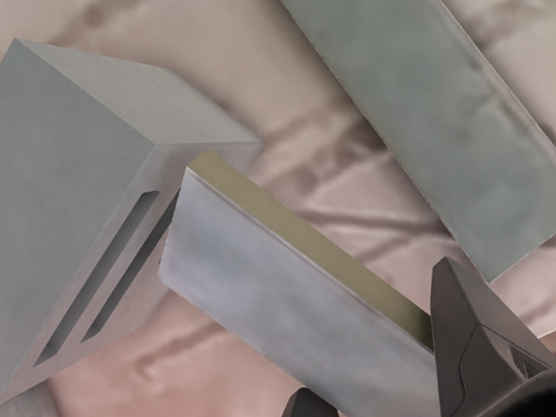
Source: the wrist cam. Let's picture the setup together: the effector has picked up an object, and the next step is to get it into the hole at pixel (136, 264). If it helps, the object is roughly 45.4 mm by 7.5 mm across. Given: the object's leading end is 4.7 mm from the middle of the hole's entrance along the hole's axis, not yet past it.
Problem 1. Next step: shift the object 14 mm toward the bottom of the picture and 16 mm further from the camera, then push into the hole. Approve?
No. Twist the object 39° clockwise, as seen from its tail end. Then make that move, and guide it straight in.
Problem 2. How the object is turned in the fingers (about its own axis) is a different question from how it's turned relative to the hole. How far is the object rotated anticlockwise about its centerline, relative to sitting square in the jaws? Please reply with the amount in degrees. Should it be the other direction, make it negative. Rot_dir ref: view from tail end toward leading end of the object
25
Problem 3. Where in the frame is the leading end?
[177, 217]
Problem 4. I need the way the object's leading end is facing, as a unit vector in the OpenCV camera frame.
[-0.80, -0.59, -0.04]
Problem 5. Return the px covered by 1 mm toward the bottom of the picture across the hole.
4.3
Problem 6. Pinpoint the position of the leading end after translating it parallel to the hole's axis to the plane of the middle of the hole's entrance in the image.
[160, 204]
